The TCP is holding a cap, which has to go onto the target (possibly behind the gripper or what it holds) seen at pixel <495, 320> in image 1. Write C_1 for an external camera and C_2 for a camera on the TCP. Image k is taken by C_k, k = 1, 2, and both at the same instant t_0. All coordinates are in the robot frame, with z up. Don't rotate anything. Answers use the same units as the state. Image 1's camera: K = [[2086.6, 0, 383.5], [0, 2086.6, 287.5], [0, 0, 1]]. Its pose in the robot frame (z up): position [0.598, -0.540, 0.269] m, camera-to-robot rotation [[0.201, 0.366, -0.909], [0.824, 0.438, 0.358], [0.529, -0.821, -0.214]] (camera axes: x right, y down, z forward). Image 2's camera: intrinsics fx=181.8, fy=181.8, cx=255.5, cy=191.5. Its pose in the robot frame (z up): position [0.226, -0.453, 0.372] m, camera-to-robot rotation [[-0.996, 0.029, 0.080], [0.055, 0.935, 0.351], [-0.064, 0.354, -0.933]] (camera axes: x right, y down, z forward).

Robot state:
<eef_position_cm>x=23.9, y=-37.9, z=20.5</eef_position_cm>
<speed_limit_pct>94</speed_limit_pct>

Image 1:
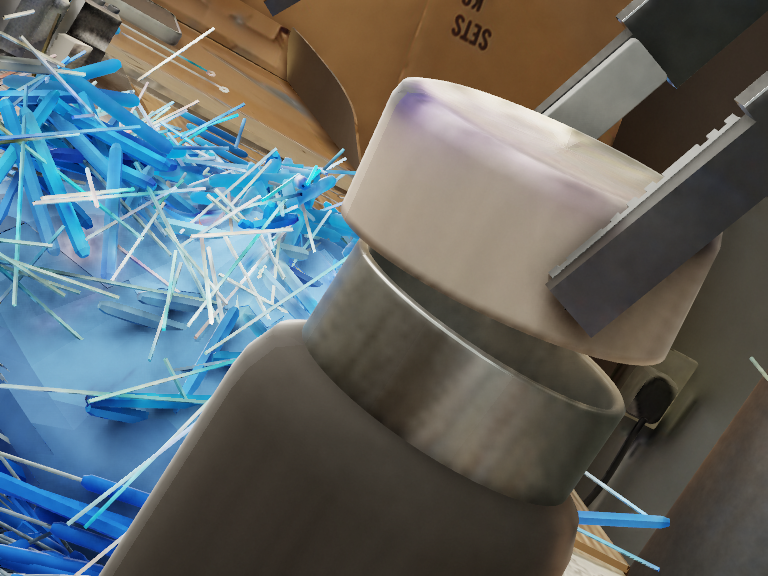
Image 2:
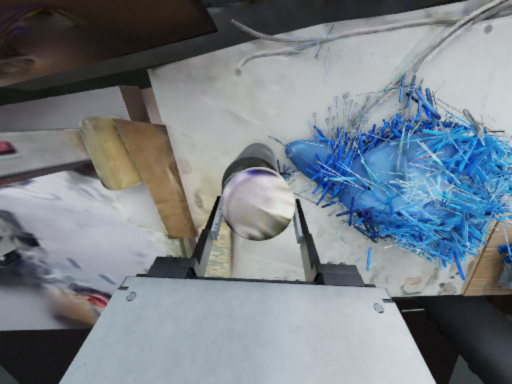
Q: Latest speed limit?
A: 94%
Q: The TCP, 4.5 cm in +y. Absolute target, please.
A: x=23.9, y=-33.4, z=20.5
